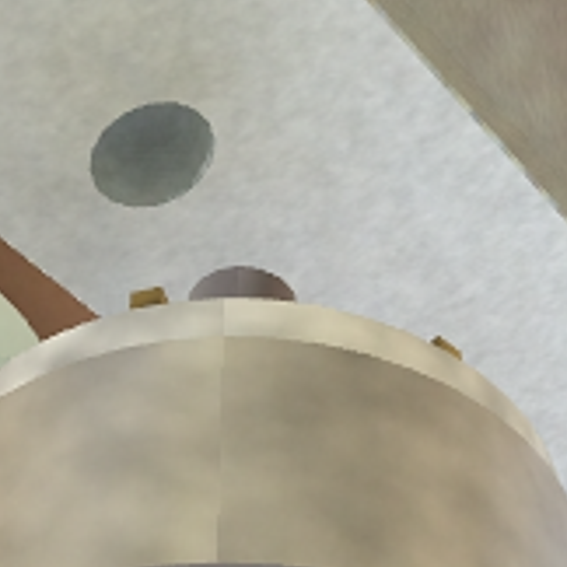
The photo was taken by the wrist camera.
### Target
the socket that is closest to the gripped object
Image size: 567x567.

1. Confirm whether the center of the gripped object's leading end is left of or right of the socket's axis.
right
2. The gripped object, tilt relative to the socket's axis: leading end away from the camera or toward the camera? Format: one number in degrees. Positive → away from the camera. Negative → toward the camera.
6
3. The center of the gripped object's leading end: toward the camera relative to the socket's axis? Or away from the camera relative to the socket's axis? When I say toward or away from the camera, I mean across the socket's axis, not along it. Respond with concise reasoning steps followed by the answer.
Leading end at [241, 308], socket at [153, 155]
Gap along the axis ≈ 26.9 mm
Pushed straight in, it lands at [159, 133]
Its miss has a component of 17.7 px toward the camera
Scale that way ≈ 7.74 px/mm
Offset = 17.7 / 7.74 = 2.3 mm
Answer: toward
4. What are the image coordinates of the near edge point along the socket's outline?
[131, 109]
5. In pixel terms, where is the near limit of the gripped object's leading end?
[224, 267]
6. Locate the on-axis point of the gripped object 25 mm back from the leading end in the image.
[239, 521]
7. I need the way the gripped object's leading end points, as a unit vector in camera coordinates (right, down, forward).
[0.04, -0.60, 0.80]
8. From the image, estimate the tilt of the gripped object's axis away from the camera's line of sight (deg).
42 deg
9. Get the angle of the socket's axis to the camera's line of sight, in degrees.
40 deg
